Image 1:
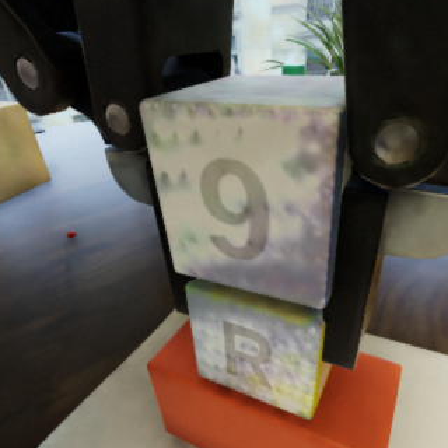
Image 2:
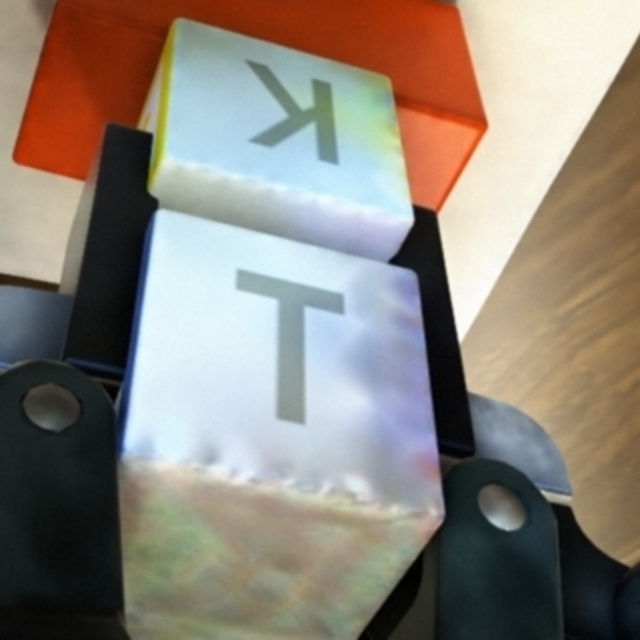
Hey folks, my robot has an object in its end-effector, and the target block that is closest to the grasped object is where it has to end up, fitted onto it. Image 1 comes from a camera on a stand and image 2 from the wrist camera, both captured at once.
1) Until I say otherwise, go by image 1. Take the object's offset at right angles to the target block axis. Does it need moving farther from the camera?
Yes.
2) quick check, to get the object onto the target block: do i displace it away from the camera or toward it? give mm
away from the camera, 2.2 mm
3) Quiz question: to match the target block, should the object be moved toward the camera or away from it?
Away from it
